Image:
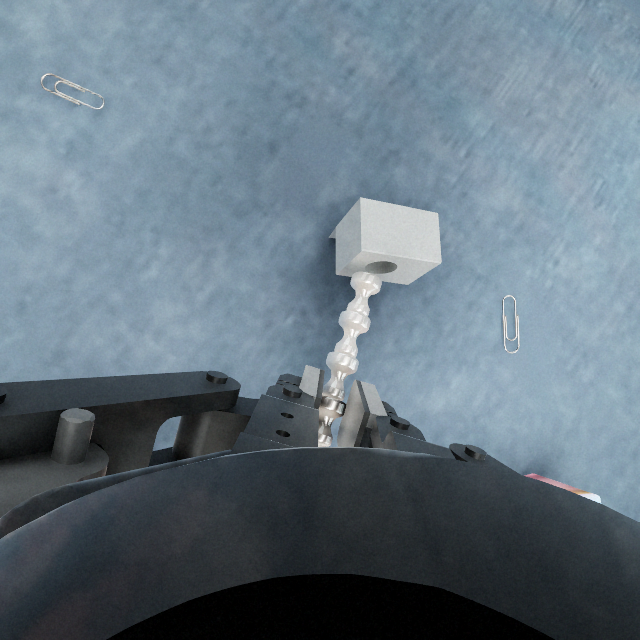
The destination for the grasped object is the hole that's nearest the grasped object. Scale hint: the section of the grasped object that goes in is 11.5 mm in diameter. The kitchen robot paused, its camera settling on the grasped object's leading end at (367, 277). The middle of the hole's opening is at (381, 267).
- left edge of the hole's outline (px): (364, 268)
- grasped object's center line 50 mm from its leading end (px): (330, 405)
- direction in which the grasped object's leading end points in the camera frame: [0.29, -0.91, 0.29]
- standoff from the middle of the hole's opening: 3.4 mm
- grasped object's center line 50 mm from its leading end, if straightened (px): (370, 411)
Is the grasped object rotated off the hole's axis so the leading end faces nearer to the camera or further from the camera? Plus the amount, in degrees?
further, 3.2°
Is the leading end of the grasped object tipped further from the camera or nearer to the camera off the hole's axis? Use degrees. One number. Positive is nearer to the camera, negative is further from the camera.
-3.2
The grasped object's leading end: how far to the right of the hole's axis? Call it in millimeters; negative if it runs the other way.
-5.2
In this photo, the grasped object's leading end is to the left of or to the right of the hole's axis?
left
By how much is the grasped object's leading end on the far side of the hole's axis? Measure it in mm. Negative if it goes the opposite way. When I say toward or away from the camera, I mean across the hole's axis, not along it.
1.1
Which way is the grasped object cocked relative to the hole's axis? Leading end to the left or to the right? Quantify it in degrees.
right, 16.2°
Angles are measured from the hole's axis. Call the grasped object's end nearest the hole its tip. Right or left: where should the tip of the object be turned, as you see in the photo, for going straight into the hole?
left
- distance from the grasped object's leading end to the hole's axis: 5.3 mm
